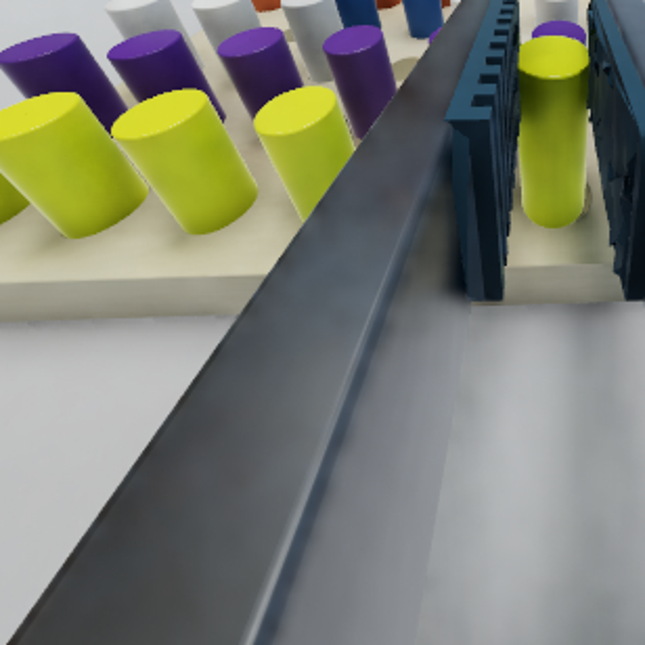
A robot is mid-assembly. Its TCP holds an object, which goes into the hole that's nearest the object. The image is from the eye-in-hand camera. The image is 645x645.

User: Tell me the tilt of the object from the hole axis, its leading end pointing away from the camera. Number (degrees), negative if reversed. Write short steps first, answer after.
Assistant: If it were straight, the object would be seen about 36° from end-on
It's seen about 37° from end-on
Its top leans 37 - 36 = 1° further from the camera, so its leading end points nearer to the camera
So: -1

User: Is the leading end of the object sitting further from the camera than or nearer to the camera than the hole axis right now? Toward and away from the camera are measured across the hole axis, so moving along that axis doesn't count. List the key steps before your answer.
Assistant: Leading end at (553, 200), hole at (561, 195)
Gap along the axis ≈ 0.4 mm
Pushed straight in, it lands at (553, 202)
Its miss has a component of 6.7 px nearer to the camera
Scale that way ≈ 3.79 px/mm
Offset = 6.7 / 3.79 = 1.8 mm
So: Nearer

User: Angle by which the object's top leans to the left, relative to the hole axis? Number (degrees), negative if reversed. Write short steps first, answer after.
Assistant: Leading end at (553, 200)
30 mm back along its center line: (552, 98)
If it were straight, that would be at (551, 100)
The difference has a component of 1.6 px to the right
At about 5.12 px/mm, that's 1.6 / 5.12 = 0.3 mm
Its top leans asin(0.3 / 30) = 1° that way, so its leading end points to the left
So: -1
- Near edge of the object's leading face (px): (553, 230)
